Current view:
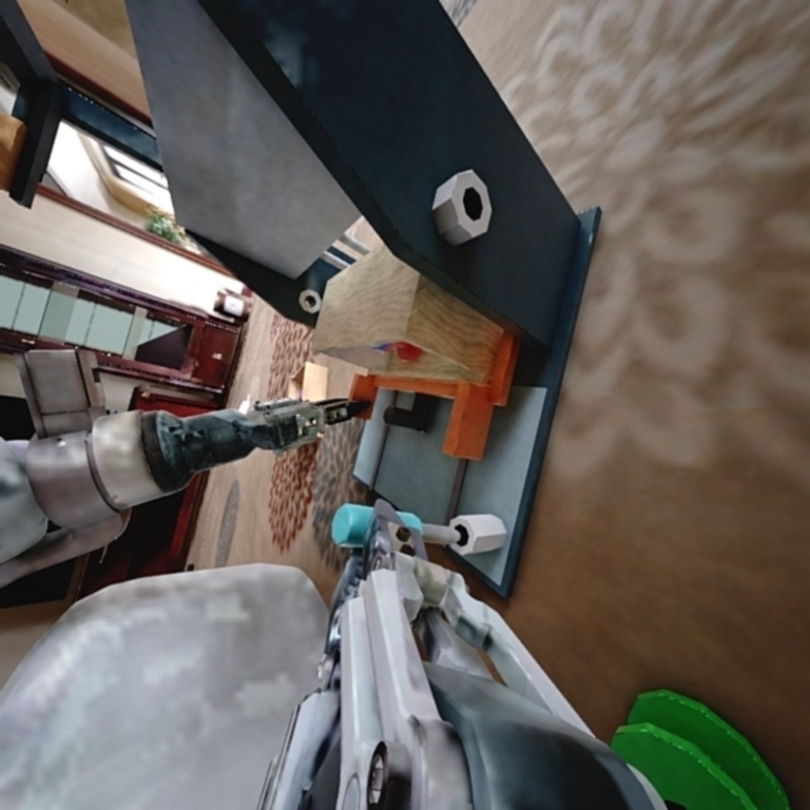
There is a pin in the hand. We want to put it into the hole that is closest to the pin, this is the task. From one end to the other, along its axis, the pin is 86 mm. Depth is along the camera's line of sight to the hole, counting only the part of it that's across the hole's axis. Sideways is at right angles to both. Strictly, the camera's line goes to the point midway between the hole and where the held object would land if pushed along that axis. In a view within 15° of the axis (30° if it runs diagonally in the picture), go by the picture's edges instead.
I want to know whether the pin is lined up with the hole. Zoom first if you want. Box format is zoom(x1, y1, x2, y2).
zoom(390, 470, 500, 580)
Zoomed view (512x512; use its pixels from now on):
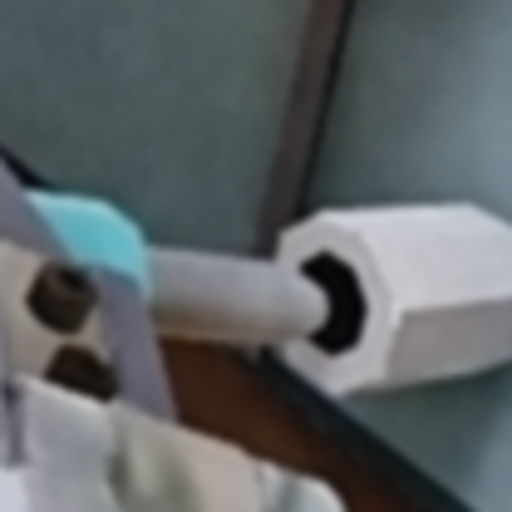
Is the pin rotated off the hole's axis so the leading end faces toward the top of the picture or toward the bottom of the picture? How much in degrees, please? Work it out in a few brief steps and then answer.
Leading end at x=314, y=307
30 mm back along its center line: x=161, y=291
If it were straight, that would be at x=155, y=327
The difference has a component of 34.1 px toward the top of the picture
At about 8.92 px/mm, that's 34.1 / 8.92 = 3.8 mm
Its tail end leans asin(3.8 / 30) = 7° that way, so its leading end points toward the bottom of the picture
Answer: down, 7°
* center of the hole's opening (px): x=329, y=303
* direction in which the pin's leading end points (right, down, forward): [0.75, 0.34, 0.57]
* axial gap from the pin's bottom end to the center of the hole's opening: 5.2 mm
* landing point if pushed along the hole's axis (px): x=338, y=304
